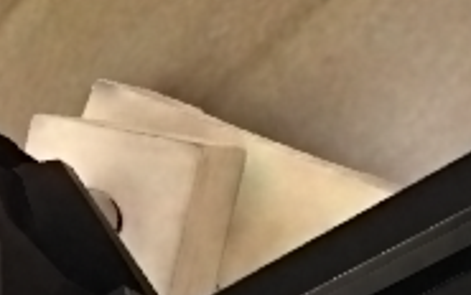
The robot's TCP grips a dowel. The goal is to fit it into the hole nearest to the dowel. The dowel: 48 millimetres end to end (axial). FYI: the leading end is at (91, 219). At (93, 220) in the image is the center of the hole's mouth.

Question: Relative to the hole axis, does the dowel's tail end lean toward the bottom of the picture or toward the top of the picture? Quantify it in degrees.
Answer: 4° up
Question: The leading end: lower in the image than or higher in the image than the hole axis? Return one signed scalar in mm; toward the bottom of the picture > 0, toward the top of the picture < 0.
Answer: 0
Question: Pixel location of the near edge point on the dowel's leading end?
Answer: (118, 215)
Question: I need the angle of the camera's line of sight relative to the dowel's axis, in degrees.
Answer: 25
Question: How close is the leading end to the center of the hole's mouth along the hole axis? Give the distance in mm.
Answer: 2 mm
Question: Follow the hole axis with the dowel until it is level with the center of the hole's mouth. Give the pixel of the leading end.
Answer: (95, 219)
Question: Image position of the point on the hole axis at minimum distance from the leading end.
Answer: (88, 221)
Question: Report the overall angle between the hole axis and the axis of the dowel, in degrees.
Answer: 4
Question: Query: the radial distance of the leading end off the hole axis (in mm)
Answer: 0
